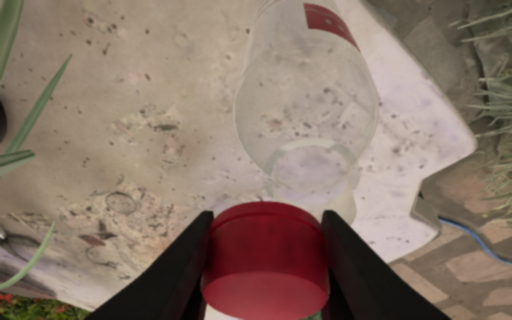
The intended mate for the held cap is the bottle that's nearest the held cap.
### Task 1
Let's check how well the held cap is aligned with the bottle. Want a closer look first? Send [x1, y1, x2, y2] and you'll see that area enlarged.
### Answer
[120, 30, 410, 320]
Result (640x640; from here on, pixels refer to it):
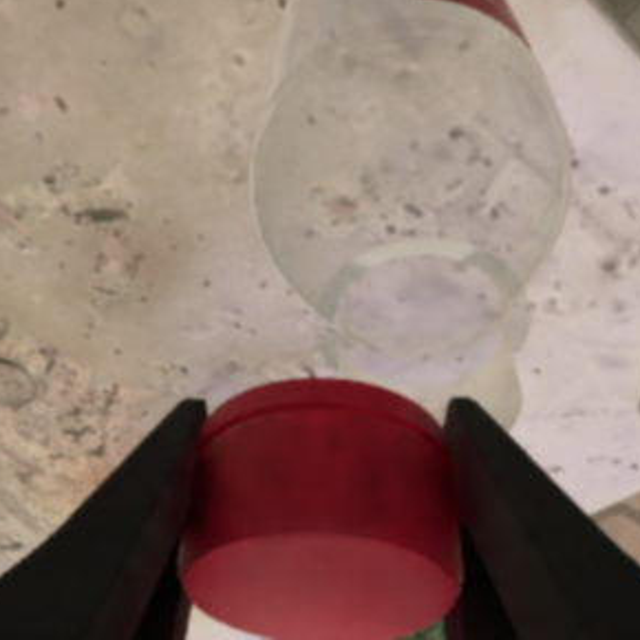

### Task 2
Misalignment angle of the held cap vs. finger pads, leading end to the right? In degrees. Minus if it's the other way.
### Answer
0

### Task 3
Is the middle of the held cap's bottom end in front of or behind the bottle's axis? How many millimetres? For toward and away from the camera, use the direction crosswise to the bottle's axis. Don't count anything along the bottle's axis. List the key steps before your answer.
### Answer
Leading end at [322, 455], bottle at [428, 407]
Gap along the axis ≈ 9.0 mm
Pushed straight on, it lands at [324, 401]
Its miss has a component of 7.5 px toward the viewer
Scale that way ≈ 4.8 px/mm
Offset = 7.5 / 4.8 = 1.6 mm
Final answer: 1.6 mm in front

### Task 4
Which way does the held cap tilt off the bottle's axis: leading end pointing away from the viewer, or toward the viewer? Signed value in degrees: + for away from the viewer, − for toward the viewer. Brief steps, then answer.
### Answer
If it were straight, the held cap would be seen about 54° from end-on
It's seen about 58° from end-on
Its rear end leans 58 - 54 = 4° away from the viewer, so its leading end points toward the viewer
Final answer: -4

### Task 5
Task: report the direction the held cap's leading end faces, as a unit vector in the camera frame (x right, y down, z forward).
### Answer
[0.05, -0.70, 0.72]

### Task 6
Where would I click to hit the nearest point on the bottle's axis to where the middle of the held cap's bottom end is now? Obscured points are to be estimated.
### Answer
[434, 462]
